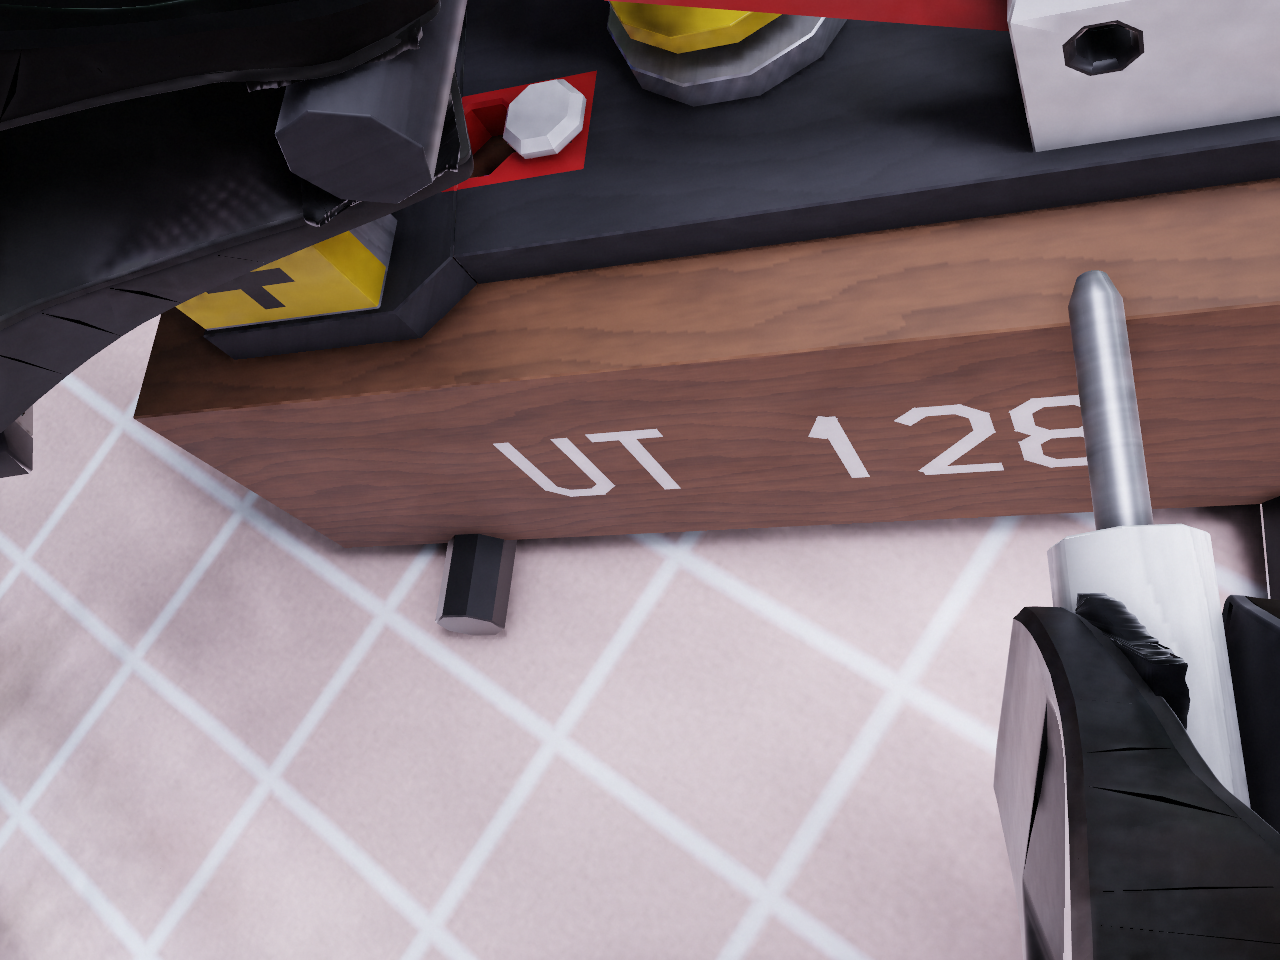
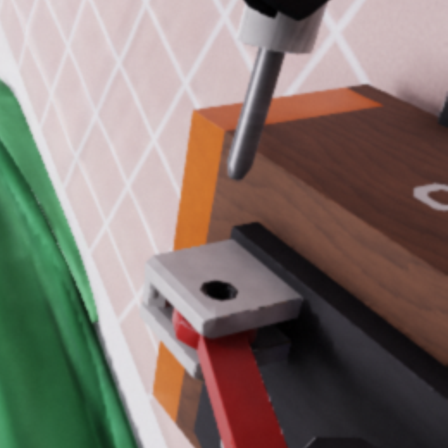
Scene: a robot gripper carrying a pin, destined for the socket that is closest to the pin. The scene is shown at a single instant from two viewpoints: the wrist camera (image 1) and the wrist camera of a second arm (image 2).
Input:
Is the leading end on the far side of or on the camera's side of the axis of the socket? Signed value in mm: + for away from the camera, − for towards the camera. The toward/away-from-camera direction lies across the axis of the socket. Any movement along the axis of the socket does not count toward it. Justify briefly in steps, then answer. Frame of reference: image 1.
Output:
Image 1: leading end at (1091, 274), socket at (1103, 48)
Image 2: leading end at (235, 178), socket at (219, 290)
Let g be the gap along the axis, d the offset away from image 1's camera, and s the offset to the right in image 1
s ≈ -2.0 mm
In image 1 it looks 20.6 mm out along the axis: 0.76 g + 0.65 d + 0.01 s = 20.6
In image 2 it looks -1.0 mm across the axis (right is positive): 0.81 d - 0.58 s = -1.0
Solving: g = 29.4 mm, d = -2.7 mm
Final answer: -2.7

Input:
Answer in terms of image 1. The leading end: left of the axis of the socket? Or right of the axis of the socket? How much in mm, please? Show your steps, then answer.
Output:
Leading end at (1091, 274), socket at (1103, 48)
Gap along the axis ≈ 29.2 mm
Pushed straight in, it lands at (1082, 34)
Its miss has a component of 20.3 px left
Scale that way ≈ 10.14 px/mm
Offset = 20.3 / 10.14 = 2.0 mm
Final answer: 2.0 mm left

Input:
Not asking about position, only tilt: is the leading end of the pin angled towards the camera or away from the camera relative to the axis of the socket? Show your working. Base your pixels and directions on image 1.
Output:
If it were straight, the pin would be seen about 59° from end-on
It's seen about 68° from end-on
Its rear end leans 68 - 59 = 9° away from the camera, so its leading end points towards the camera
Final answer: towards

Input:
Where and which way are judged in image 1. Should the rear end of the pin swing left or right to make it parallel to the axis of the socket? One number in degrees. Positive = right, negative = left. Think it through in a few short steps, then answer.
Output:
Leading end at (1091, 274)
30 mm back along its center line: (1131, 581)
If it were straight, that would be at (1102, 569)
The difference has a component of 28.8 px right
At about 11.95 px/mm, that's 28.8 / 11.95 = 2.4 mm
Its rear end leans asin(2.4 / 30) = 5° that way, so its leading end points left
Final answer: -5
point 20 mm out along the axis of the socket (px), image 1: (1110, 207)
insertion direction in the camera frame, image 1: [0.10, -0.92, 0.38]
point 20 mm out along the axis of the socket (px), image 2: (234, 212)
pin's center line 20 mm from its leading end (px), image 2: (263, 79)
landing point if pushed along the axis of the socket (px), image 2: (213, 297)

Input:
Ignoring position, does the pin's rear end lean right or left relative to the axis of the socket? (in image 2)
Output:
right

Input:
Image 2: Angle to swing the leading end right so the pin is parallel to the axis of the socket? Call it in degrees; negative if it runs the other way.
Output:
5
